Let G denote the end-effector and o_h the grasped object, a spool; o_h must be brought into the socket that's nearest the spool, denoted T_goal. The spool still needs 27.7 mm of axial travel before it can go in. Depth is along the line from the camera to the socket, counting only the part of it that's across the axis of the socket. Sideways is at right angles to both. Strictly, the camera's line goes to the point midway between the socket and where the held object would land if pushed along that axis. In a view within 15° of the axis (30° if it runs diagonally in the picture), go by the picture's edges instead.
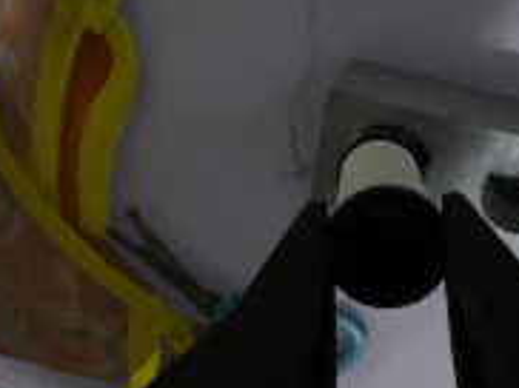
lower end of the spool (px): (379, 172)
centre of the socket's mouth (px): (388, 164)
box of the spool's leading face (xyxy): [336, 131, 422, 213]
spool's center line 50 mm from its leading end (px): (377, 242)
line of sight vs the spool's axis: 12°
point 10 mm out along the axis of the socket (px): (380, 180)
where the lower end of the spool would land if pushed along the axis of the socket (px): (401, 127)
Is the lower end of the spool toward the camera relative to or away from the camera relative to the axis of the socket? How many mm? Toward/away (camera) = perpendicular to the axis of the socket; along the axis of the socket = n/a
toward, 11 mm
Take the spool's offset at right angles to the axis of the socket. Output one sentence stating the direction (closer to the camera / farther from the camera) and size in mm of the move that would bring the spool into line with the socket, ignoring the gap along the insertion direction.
Move it 11 mm farther from the camera.
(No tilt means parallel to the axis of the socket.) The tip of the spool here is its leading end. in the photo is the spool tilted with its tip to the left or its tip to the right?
left
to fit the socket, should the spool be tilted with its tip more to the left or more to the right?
right
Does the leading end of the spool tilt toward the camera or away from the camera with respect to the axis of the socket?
away
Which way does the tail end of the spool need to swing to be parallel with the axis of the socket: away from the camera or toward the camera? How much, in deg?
away, 16°
